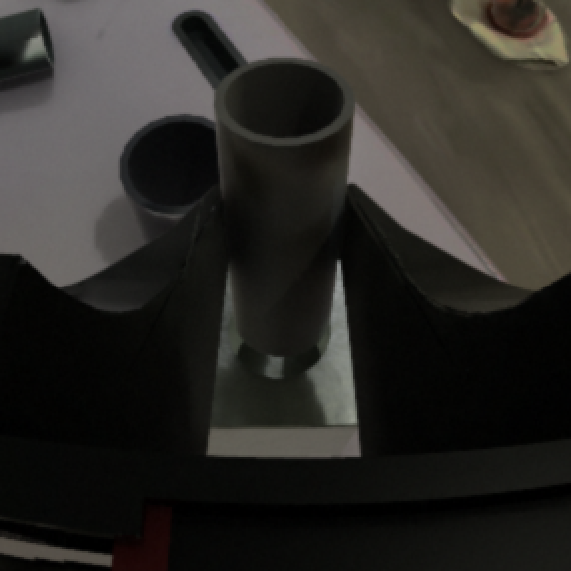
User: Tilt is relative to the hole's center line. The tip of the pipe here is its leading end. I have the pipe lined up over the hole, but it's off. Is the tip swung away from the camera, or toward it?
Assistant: Toward the camera.

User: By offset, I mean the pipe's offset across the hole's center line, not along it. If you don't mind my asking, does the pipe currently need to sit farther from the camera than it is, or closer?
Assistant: closer

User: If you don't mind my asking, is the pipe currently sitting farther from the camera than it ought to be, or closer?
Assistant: farther
